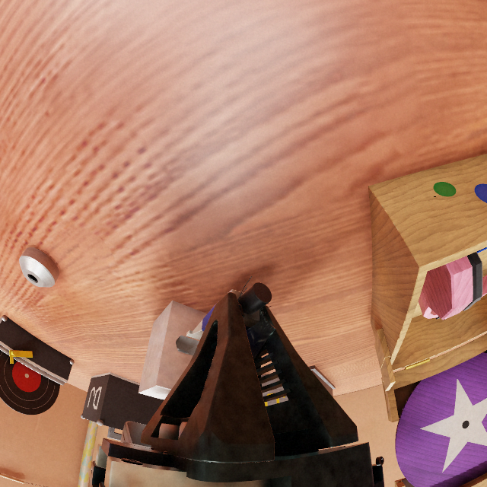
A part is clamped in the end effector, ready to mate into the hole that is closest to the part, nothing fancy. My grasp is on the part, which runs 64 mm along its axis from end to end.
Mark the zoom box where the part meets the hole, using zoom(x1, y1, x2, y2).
zoom(140, 230, 310, 400)
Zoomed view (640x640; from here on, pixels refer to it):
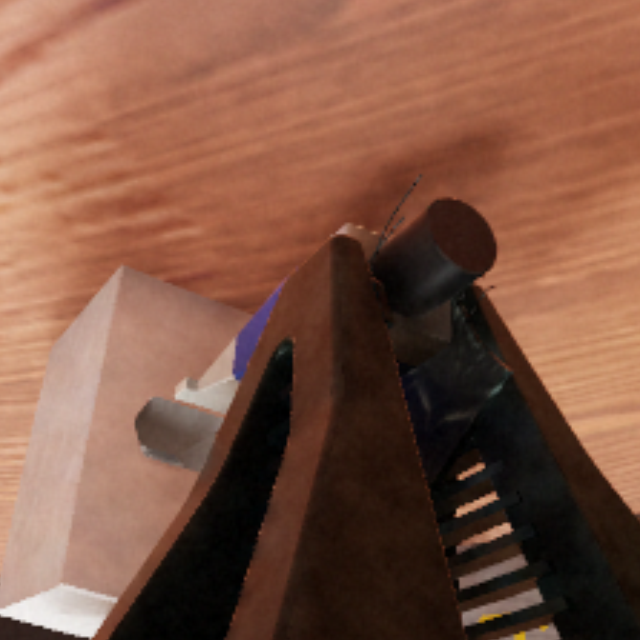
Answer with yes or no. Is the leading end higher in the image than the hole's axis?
No
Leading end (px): (233, 410)
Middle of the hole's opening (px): (190, 438)
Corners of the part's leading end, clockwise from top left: (175, 385), (290, 421), (289, 433), (173, 398)
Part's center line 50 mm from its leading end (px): (399, 285)
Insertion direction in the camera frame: [-0.57, 0.59, 0.57]
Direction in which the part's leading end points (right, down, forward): [-0.56, 0.61, 0.56]
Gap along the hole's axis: 22.6 mm
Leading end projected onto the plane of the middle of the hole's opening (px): (180, 445)
